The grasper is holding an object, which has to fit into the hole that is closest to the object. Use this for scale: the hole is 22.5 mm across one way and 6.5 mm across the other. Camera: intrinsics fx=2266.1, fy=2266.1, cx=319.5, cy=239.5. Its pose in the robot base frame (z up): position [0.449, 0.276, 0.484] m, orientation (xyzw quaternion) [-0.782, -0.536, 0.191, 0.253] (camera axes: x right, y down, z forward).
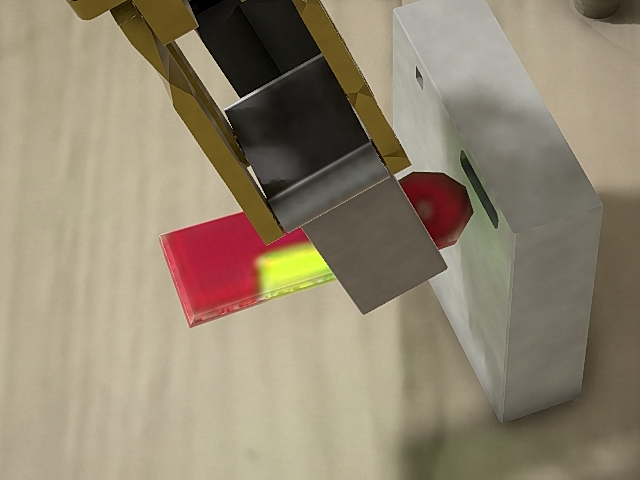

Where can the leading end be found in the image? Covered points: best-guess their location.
(469, 199)

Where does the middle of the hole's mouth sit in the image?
(479, 189)

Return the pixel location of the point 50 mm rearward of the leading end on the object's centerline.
(264, 257)

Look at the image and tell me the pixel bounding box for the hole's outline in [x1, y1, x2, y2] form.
[459, 150, 498, 228]

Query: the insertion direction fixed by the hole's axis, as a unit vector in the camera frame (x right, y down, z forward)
[0.94, -0.30, 0.19]

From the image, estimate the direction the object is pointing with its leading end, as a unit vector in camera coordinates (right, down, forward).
[0.93, -0.26, 0.24]

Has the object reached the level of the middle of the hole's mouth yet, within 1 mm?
No

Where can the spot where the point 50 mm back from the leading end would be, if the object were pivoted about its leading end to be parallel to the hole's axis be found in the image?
(264, 264)

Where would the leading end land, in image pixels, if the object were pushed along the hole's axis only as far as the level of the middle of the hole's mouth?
(482, 195)

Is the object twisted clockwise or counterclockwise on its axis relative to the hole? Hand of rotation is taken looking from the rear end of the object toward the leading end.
Clockwise

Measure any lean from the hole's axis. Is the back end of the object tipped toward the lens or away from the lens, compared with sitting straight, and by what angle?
Toward the lens, 3°

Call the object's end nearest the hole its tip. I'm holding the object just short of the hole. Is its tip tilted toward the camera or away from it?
Away from the camera.

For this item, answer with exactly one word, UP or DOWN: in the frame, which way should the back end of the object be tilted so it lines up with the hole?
DOWN

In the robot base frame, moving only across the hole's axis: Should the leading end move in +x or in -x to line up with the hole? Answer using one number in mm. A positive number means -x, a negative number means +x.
2.1

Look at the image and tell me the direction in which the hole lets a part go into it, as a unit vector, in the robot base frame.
[0.00, 1.00, 0.00]

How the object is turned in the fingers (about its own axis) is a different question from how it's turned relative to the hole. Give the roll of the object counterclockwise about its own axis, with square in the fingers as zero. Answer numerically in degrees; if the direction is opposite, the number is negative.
-11

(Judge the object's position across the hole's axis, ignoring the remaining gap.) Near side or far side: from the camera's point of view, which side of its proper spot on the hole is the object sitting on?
Near side

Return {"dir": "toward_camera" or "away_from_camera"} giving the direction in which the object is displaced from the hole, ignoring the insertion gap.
{"dir": "toward_camera"}

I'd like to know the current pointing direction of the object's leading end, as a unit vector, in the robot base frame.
[0.00, 1.00, -0.06]

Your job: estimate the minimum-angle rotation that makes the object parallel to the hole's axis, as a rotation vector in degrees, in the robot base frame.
[3, 0, 0]
